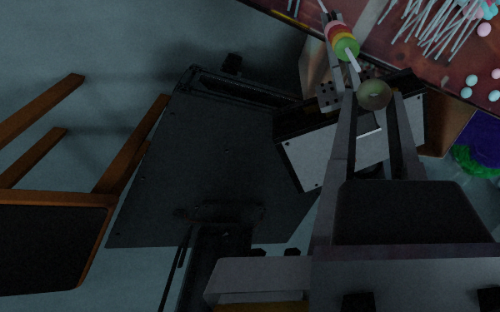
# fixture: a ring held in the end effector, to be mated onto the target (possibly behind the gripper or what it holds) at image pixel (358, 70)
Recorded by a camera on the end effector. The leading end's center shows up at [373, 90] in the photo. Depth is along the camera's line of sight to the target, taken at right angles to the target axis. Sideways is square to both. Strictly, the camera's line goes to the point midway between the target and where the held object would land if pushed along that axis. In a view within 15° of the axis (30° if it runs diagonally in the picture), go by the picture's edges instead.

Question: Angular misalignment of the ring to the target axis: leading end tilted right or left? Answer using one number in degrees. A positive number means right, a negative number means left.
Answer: +17
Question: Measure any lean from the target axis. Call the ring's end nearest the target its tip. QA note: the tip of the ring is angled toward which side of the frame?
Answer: Right
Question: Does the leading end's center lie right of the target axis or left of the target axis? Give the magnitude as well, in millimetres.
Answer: 2.1 mm right
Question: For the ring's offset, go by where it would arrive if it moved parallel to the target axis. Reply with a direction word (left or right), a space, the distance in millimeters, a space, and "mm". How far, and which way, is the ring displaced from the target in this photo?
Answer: right 2.1 mm
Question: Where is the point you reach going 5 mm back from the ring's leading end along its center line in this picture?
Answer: [373, 96]
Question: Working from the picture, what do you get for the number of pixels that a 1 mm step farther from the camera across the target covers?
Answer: 1.4
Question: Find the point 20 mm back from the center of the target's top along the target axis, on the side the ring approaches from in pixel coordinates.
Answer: [368, 88]
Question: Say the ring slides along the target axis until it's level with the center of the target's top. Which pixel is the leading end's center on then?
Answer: [362, 69]
